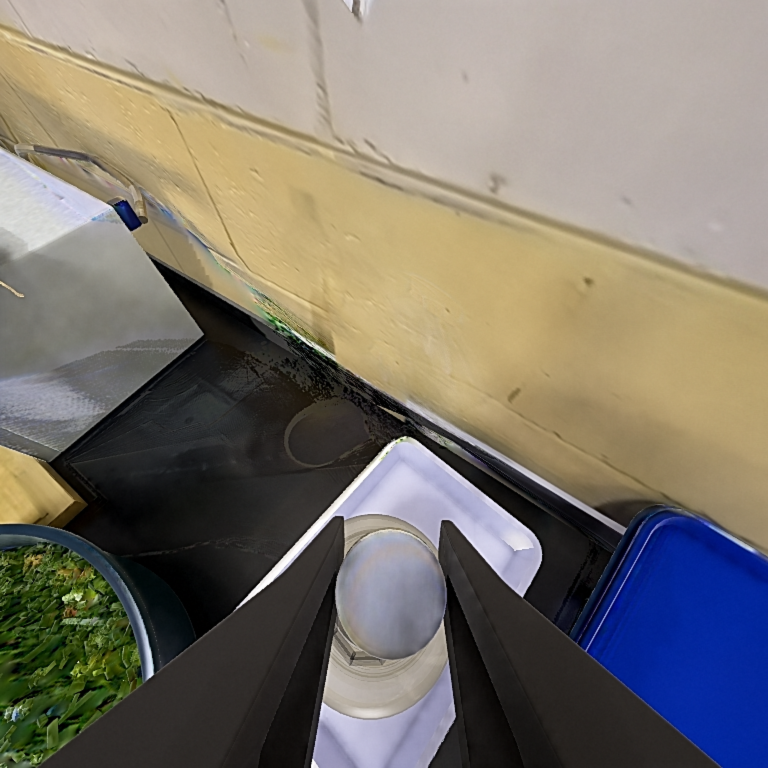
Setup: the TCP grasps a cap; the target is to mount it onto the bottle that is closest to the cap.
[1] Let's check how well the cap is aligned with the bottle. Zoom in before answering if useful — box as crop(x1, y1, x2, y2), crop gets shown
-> crop(260, 460, 500, 700)
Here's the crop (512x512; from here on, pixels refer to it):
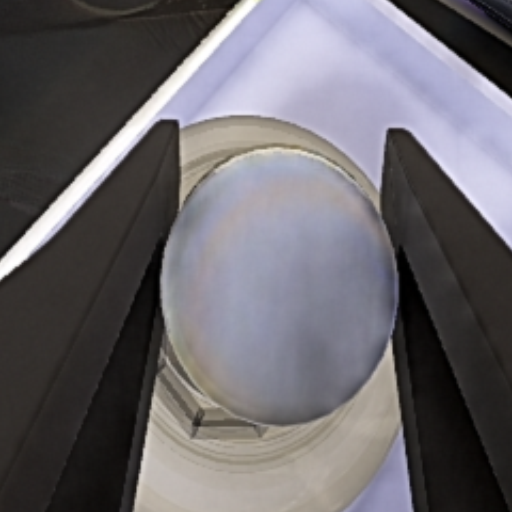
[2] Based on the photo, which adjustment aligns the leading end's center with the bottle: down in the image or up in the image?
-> down
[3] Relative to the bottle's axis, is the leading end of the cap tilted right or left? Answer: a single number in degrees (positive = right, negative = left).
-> +1
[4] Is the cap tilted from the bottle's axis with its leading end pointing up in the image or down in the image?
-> up
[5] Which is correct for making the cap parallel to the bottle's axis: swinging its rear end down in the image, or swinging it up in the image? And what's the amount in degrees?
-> up, 4°
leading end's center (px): [278, 265]
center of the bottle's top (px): [227, 336]
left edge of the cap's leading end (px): [166, 265]
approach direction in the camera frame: [-0.01, 0.51, 0.86]
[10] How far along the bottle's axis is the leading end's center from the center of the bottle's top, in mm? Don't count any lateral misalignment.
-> Hard to tell when looking along the axis: roughly 2 to 16 mm. A look from the side would help.
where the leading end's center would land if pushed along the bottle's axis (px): [276, 265]
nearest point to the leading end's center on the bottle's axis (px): [225, 341]
